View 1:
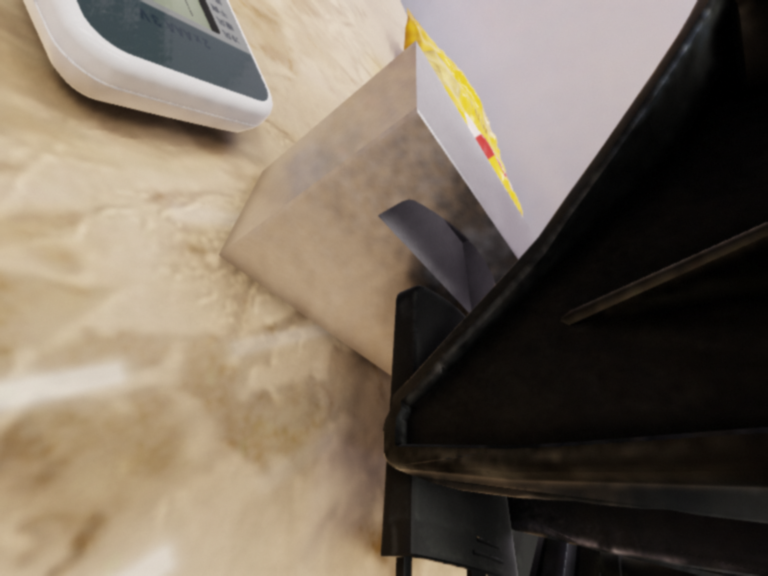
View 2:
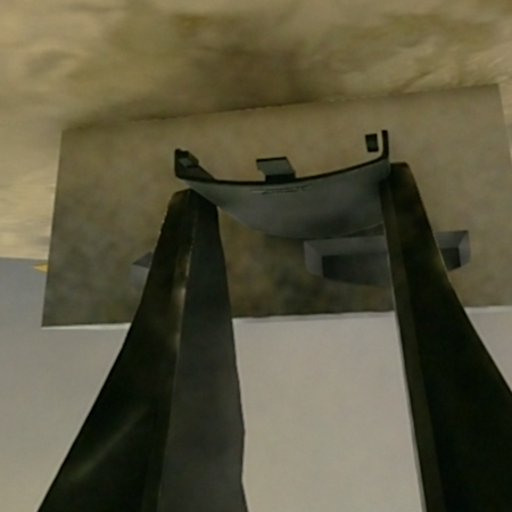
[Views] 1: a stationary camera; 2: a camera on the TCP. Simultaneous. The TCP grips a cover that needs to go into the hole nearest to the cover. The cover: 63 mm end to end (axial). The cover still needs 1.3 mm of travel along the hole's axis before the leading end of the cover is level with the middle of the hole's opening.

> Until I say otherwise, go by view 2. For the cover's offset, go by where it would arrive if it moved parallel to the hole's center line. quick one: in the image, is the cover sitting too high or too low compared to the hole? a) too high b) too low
a
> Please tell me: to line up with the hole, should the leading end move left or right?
Right
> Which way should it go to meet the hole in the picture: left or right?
Right
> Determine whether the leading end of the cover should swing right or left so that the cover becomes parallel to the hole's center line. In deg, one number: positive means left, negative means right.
-1
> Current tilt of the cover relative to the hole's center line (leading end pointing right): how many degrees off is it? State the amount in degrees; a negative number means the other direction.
-1
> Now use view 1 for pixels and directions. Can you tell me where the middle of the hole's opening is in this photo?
(453,262)
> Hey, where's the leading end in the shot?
(450,316)
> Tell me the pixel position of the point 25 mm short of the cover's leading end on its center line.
(456,401)
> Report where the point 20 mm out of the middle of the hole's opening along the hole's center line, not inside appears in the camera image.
(461,330)
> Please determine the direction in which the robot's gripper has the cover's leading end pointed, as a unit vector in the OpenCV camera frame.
[0.07, -0.73, 0.68]
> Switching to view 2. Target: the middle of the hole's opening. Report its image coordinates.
(386,259)
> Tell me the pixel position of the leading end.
(320,222)
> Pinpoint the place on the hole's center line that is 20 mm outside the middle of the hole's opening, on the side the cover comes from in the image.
(382,249)
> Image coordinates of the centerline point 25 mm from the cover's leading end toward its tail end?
(306,202)
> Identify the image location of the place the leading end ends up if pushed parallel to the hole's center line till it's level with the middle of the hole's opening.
(321,223)
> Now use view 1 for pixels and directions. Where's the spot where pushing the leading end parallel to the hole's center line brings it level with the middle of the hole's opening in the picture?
(449,312)
